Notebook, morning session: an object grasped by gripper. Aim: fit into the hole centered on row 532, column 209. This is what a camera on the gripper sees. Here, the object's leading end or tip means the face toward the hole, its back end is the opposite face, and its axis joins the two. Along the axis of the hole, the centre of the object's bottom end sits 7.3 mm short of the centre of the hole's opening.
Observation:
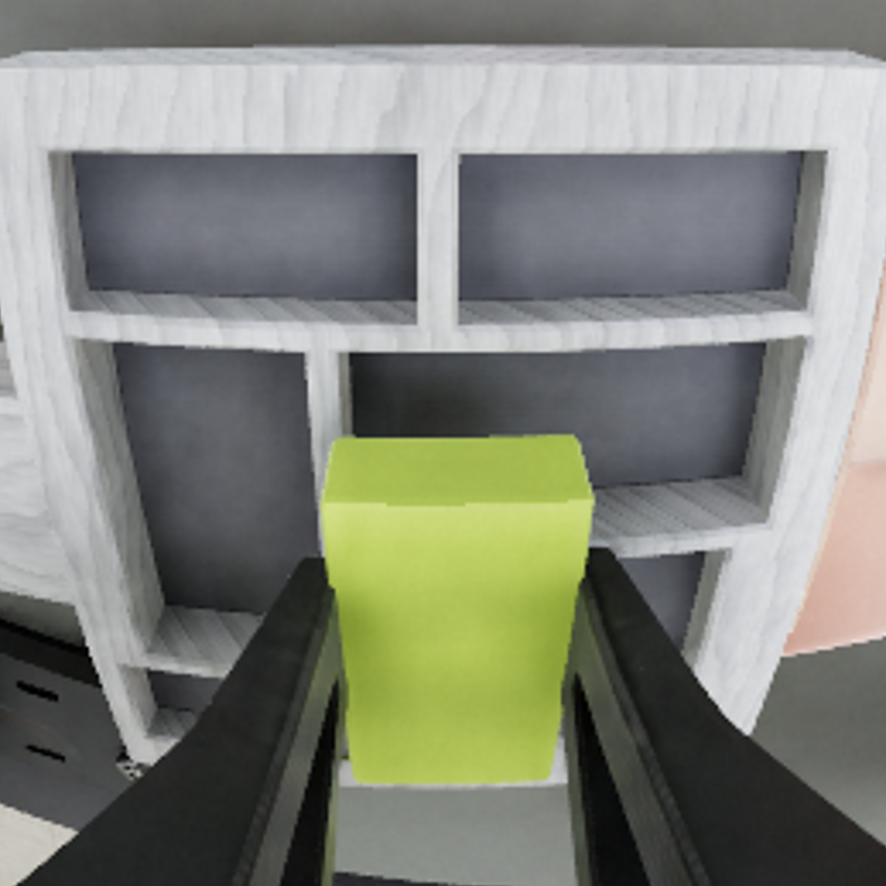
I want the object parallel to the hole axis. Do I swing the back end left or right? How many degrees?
0 degrees
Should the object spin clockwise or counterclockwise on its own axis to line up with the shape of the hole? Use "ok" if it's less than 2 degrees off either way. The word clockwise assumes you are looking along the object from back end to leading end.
ok
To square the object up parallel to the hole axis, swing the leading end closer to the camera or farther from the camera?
farther
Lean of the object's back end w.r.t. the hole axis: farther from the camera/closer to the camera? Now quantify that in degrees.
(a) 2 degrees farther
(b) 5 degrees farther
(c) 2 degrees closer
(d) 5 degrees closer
a
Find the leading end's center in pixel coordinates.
[453, 602]
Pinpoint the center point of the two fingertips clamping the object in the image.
[455, 581]
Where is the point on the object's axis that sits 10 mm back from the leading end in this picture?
[454, 657]
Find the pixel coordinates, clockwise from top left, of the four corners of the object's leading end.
[331, 432], [578, 429], [543, 717], [358, 719]
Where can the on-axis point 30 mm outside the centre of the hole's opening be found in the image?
[152, 688]
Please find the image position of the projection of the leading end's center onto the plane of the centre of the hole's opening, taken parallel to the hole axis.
[452, 567]
